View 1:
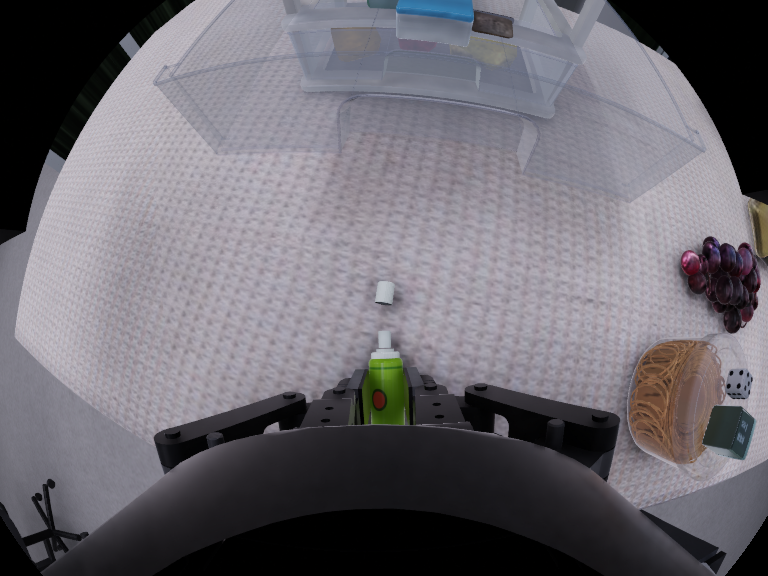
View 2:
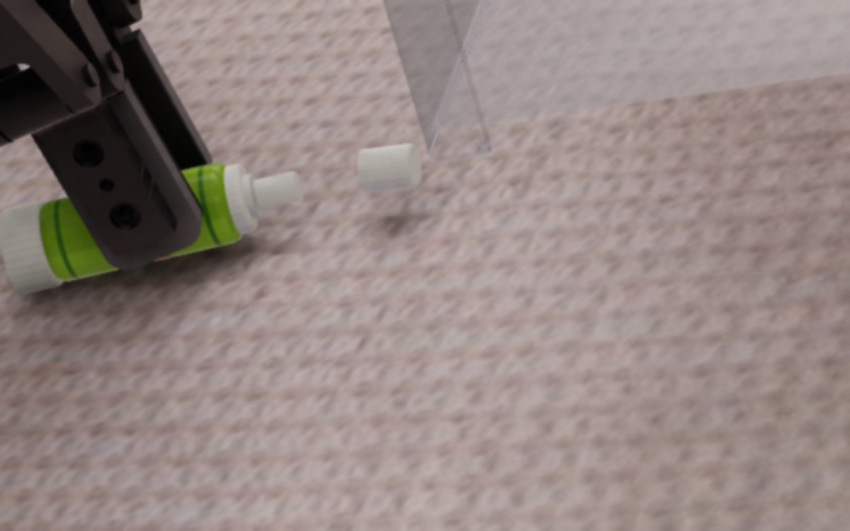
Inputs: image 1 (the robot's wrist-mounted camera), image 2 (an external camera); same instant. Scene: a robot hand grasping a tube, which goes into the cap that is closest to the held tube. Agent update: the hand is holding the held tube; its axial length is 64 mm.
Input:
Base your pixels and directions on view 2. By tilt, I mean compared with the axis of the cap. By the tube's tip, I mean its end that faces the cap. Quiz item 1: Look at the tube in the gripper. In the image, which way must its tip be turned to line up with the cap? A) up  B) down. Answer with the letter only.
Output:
B
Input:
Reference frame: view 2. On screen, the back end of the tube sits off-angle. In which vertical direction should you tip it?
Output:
Up
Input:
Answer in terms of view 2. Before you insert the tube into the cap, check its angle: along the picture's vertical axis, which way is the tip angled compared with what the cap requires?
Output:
Up
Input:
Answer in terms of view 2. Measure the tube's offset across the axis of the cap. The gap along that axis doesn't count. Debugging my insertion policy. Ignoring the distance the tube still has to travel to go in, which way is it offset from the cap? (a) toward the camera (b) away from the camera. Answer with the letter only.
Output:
a
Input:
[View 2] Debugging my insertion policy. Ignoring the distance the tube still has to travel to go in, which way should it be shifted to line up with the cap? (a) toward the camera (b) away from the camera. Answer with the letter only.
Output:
b
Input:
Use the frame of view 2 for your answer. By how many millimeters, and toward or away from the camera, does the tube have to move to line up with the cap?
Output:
2 mm away from the camera.
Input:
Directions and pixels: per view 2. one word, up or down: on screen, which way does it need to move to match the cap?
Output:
up
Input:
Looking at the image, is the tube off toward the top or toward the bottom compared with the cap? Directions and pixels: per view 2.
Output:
It's off toward the bottom of the image.
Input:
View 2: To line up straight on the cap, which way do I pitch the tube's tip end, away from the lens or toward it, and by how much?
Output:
Toward the lens, 9°
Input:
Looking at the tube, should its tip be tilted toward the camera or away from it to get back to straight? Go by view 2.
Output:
toward
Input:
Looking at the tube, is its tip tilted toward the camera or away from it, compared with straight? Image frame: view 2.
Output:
away
